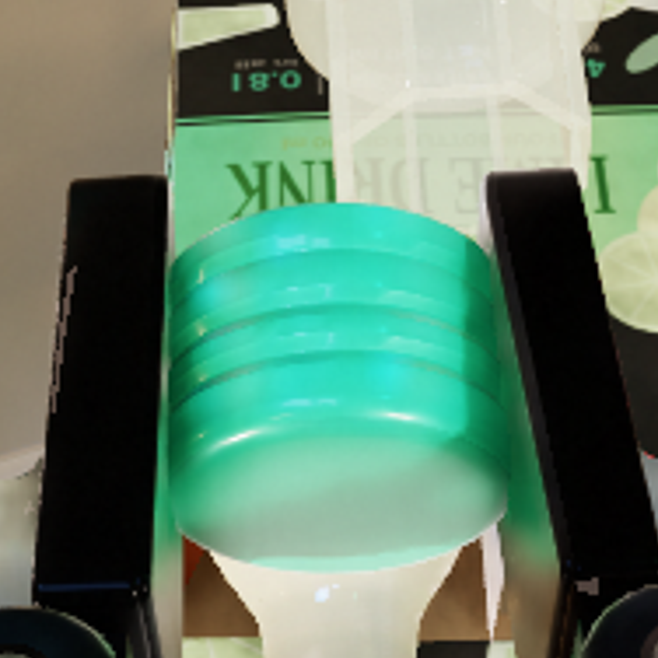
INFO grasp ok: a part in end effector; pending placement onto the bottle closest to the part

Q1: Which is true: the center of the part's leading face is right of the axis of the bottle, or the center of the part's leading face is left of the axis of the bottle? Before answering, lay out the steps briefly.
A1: Leading end at (329, 291), bottle at (461, 165)
Gap along the axis ≈ 7.9 mm
Pushed straight on, it lands at (326, 205)
Its miss has a component of 137.4 px left
Scale that way ≈ 13.23 px/mm
Offset = 137.4 / 13.23 = 10.4 mm
Final answer: Left
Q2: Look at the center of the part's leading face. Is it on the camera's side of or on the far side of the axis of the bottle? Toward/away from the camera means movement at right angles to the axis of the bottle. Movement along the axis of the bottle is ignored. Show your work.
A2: Leading end at (329, 291), bottle at (461, 165)
Gap along the axis ≈ 7.9 mm
Pushed straight on, it lands at (326, 205)
Its miss has a component of 31.8 px away from the camera
Scale that way ≈ 7.75 px/mm
Offset = 31.8 / 7.75 = 4.1 mm
Final answer: Far side
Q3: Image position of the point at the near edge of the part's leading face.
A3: (317, 194)
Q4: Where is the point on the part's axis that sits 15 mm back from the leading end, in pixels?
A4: (336, 475)
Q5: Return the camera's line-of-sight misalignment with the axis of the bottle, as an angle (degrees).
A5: 54°
